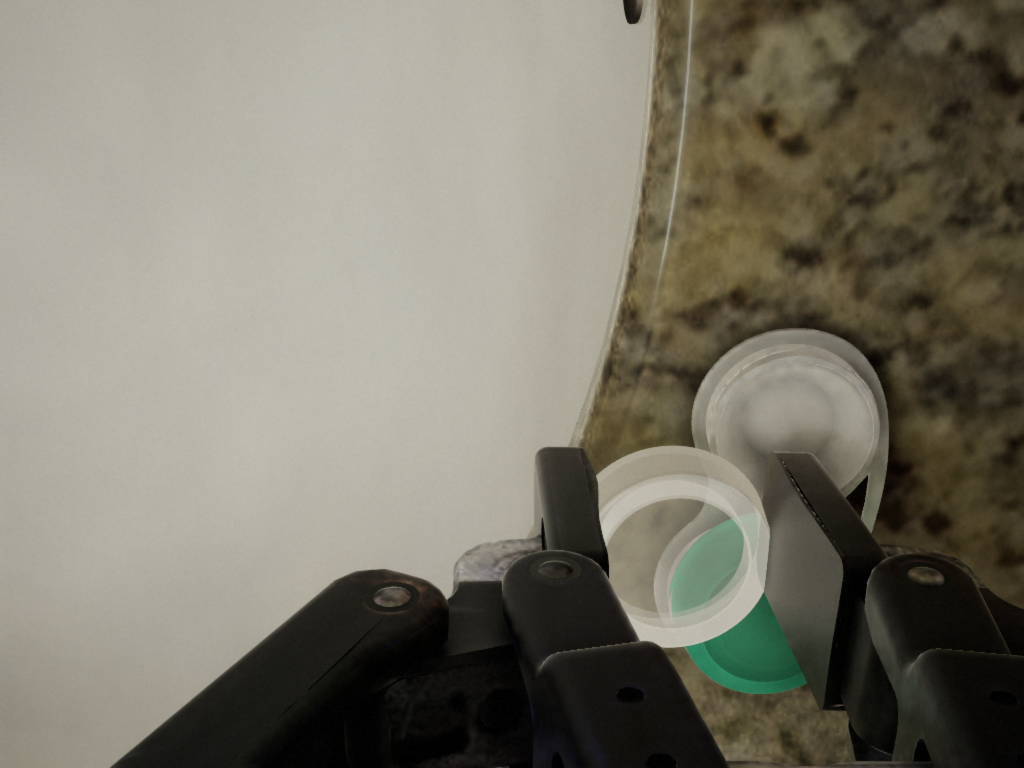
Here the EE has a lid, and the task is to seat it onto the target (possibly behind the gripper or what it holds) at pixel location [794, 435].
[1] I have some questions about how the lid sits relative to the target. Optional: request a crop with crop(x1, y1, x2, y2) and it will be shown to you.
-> crop(390, 100, 1000, 710)
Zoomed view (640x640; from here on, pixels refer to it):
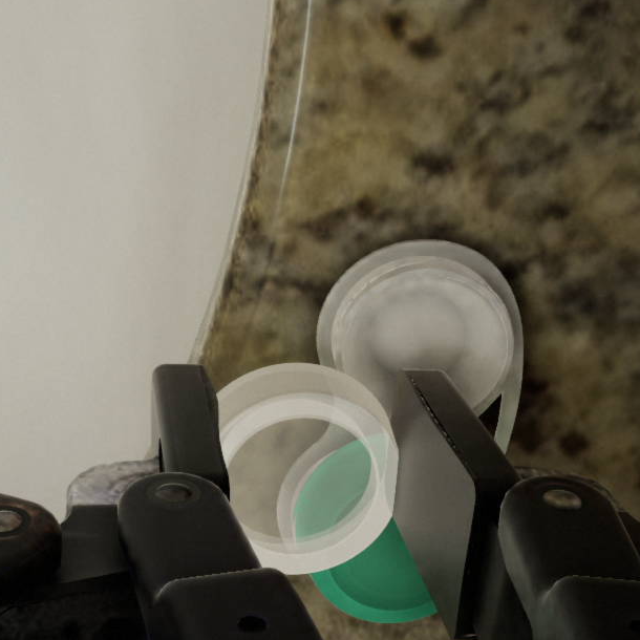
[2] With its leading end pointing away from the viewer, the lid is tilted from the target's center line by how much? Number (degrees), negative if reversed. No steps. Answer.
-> 0
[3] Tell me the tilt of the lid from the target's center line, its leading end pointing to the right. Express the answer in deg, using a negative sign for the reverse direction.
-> -5
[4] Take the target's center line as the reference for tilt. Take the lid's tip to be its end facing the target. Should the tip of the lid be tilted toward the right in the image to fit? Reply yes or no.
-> yes
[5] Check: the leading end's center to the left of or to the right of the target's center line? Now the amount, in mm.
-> 23.9 mm left
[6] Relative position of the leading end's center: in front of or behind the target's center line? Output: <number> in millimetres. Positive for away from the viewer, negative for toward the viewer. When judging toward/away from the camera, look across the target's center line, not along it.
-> 7.1
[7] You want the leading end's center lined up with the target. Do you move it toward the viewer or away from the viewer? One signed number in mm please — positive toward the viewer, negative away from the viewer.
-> 7.1
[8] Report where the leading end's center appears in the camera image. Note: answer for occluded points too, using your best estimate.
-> (289, 458)
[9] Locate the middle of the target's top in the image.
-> (424, 352)
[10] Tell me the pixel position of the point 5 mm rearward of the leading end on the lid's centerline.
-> (295, 474)
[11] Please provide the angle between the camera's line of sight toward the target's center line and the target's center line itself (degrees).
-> 26
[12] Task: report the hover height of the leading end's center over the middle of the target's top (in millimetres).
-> 8.8
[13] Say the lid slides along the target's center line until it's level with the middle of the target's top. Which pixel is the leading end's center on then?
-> (285, 431)
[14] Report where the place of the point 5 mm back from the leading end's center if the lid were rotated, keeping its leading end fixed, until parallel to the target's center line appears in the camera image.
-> (292, 475)
